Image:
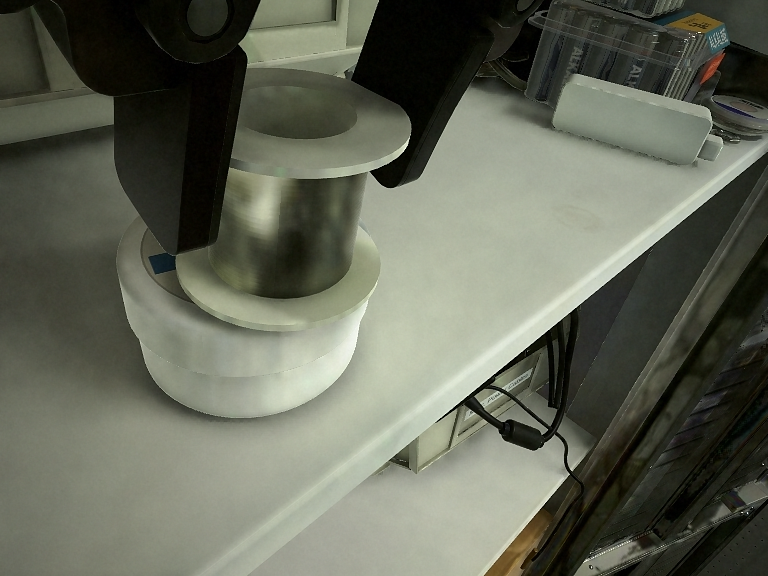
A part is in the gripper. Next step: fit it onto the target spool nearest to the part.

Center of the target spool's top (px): (252, 238)
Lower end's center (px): (281, 259)
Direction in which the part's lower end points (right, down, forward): [-0.15, 0.78, 0.61]
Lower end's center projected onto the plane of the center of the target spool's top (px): (281, 267)
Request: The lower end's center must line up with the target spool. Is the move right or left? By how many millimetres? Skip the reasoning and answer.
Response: Left, 6.2 mm
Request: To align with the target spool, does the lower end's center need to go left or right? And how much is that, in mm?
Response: Left, 6.2 mm
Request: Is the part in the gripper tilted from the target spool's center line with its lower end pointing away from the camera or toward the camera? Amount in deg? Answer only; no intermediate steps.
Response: 0°
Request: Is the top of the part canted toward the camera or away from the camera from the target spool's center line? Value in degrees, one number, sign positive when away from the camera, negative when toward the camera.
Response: 0
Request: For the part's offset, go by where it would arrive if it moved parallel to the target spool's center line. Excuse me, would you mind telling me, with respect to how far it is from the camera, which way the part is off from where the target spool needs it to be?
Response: Too near the camera
